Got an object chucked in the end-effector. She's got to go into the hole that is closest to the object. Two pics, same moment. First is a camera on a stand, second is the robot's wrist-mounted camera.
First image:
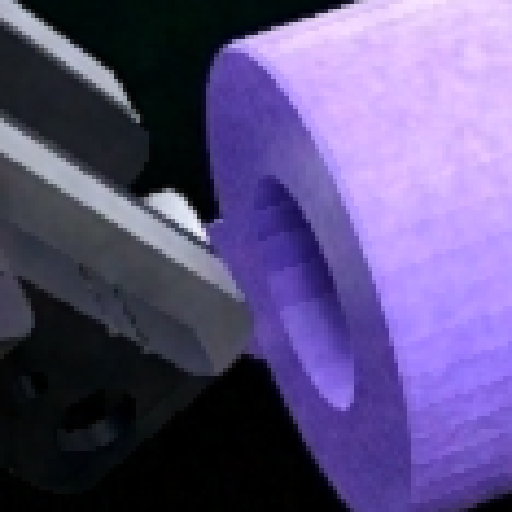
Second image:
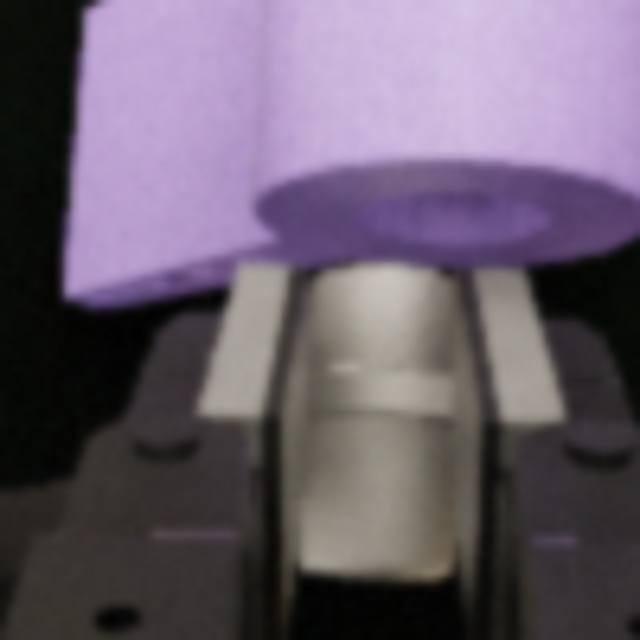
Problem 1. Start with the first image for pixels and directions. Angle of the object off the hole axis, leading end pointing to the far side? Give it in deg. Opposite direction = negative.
1
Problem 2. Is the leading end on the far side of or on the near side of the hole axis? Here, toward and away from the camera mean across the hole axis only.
far side
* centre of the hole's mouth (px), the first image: [303, 293]
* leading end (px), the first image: [202, 275]
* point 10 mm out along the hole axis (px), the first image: [189, 333]
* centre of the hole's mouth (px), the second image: [452, 220]
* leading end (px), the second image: [385, 280]
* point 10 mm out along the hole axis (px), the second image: [450, 314]
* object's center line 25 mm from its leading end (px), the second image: [377, 524]
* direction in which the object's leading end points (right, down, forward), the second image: [0.03, -0.96, 0.26]
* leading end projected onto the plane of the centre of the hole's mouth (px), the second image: [387, 223]
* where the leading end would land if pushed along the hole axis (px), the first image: [271, 252]
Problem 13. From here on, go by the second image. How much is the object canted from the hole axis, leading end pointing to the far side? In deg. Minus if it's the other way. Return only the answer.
1
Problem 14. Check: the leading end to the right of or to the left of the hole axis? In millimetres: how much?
left, 6.7 mm
